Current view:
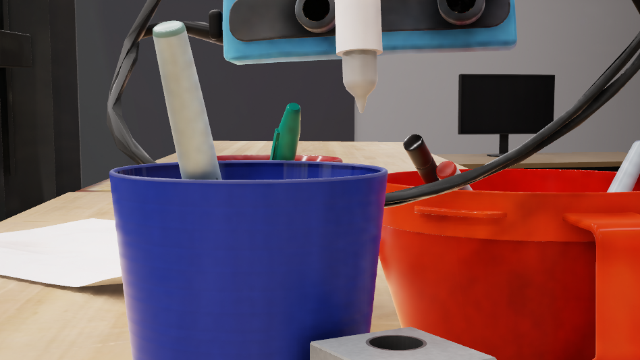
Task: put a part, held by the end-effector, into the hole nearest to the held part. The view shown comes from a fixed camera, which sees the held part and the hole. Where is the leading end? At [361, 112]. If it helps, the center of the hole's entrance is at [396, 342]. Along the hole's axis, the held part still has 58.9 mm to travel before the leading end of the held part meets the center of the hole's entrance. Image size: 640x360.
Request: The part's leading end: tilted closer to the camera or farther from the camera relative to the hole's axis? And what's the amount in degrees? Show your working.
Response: If it were straight, the part would be seen about 89° from end-on
It's seen about 97° from end-on
Its back end leans 97 - 89 = 8° farther from the camera, so its leading end points closer to the camera
Answer: 8 degrees closer
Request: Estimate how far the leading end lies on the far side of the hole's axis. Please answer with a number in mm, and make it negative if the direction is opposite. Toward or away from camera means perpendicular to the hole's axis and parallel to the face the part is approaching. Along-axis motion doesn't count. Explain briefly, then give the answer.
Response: Leading end at [361, 112], hole at [396, 342]
Gap along the axis ≈ 58.9 mm
Pushed straight in, it lands at [359, 342]
Its miss has a component of 1.0 px closer to the camera
Scale that way ≈ 1.03 px/mm
Offset = 1.0 / 1.03 = 1.0 mm
Answer: -1.0
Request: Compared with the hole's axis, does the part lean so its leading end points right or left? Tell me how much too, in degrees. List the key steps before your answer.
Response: Leading end at [361, 112]
20 mm back along its center line: [358, 33]
If it were straight, that would be at [362, 31]
The difference has a component of 4.2 px left
At about 4.01 px/mm, that's 4.2 / 4.01 = 1.0 mm
Its back end leans asin(1.0 / 20) = 3° that way, so its leading end points right
Answer: 3 degrees right
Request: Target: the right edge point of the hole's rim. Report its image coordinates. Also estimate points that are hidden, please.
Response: [423, 343]
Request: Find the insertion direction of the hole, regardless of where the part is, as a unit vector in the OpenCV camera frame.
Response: [-0.01, 0.99, 0.10]
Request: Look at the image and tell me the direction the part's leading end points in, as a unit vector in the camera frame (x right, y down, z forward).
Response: [0.04, 1.00, -0.03]
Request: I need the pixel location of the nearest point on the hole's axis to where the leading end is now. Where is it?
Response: [399, 112]
